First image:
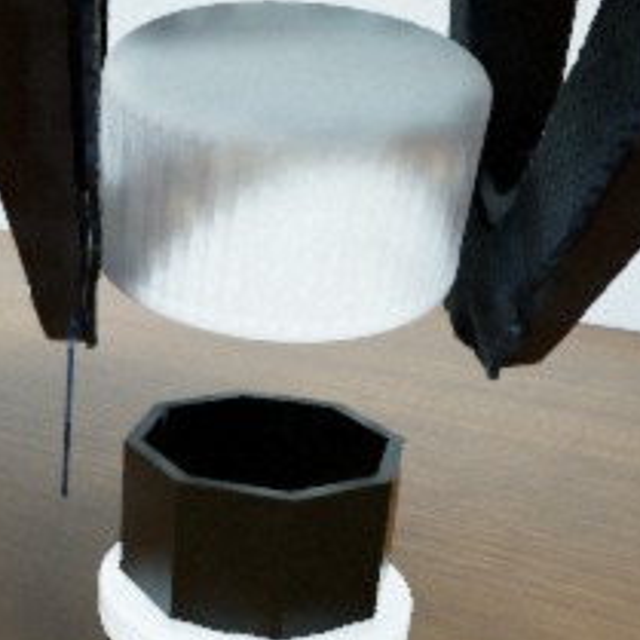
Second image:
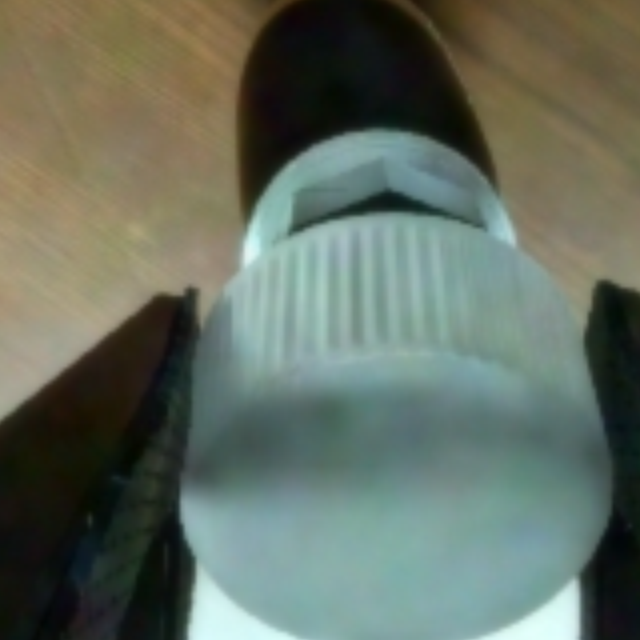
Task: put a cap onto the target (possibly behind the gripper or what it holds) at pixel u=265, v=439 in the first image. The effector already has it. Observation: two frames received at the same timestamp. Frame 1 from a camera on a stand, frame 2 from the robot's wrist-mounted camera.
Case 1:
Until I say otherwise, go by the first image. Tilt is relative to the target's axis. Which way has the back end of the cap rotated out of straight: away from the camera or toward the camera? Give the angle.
Toward the camera, 14.2°
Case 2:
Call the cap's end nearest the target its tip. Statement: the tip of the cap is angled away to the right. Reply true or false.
false
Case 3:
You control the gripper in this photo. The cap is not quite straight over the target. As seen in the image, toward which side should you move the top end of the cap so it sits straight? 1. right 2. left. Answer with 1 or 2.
2
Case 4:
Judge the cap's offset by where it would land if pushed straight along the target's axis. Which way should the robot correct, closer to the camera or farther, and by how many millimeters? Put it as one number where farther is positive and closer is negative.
-1.4 mm
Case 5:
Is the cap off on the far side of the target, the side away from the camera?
Yes
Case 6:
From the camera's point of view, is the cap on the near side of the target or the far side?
The far side.
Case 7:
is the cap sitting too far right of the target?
no
